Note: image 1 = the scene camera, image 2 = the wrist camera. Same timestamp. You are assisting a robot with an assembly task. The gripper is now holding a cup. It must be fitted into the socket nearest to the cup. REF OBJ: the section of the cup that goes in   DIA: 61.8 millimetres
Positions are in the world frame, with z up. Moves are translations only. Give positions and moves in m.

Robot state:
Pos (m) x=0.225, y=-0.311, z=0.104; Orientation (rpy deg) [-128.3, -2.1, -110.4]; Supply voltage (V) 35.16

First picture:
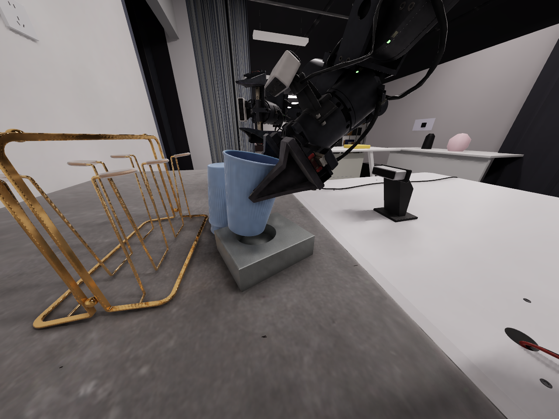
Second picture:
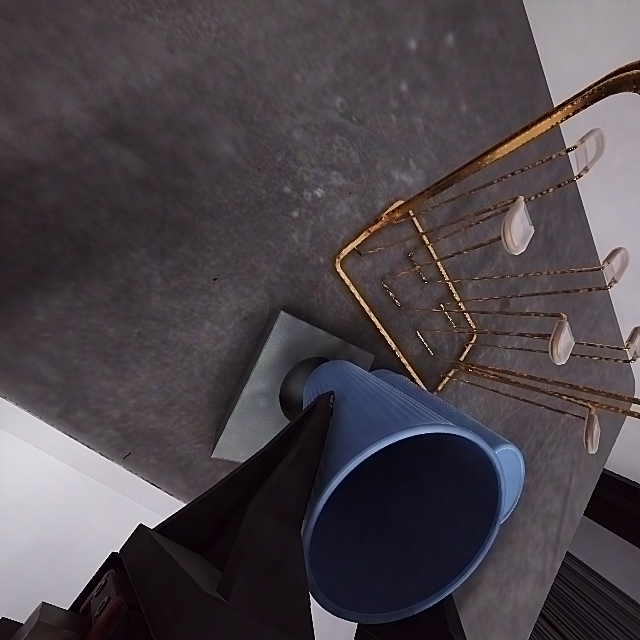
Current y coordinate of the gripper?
-0.311 m

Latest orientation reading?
[-128.3, -2.1, -110.4]

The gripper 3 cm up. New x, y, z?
x=0.225, y=-0.311, z=0.134
